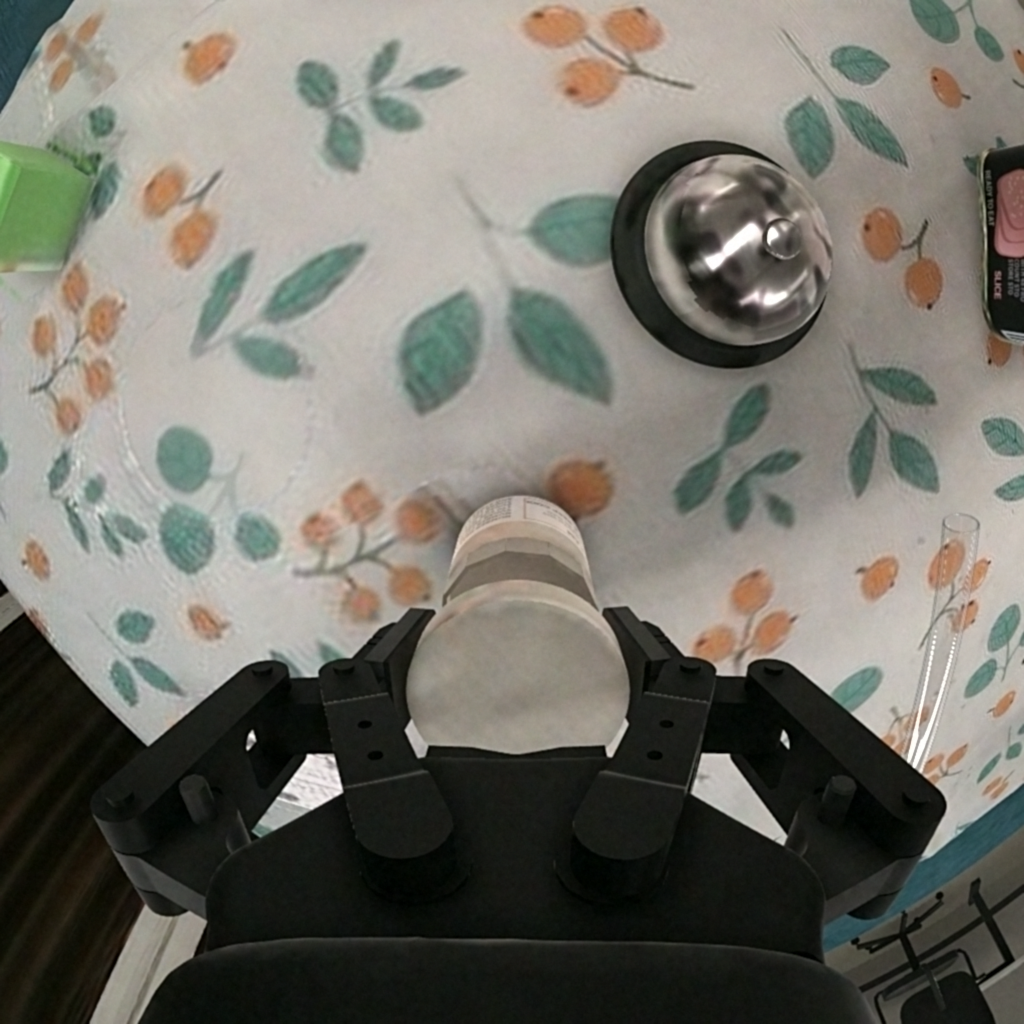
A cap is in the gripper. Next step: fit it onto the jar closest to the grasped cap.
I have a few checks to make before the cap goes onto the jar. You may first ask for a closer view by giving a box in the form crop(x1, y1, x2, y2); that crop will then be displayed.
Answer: crop(330, 450, 670, 790)
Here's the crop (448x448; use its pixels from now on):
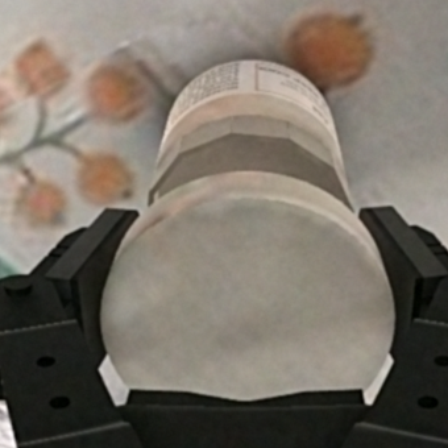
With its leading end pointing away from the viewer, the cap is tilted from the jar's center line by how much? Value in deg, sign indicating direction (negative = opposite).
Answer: +9
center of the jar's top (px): (248, 226)
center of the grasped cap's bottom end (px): (248, 300)
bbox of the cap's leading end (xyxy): [111, 170, 385, 406]
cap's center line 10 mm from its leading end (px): (247, 326)
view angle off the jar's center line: 33°
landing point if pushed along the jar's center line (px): (249, 226)
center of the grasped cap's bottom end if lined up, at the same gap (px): (247, 300)
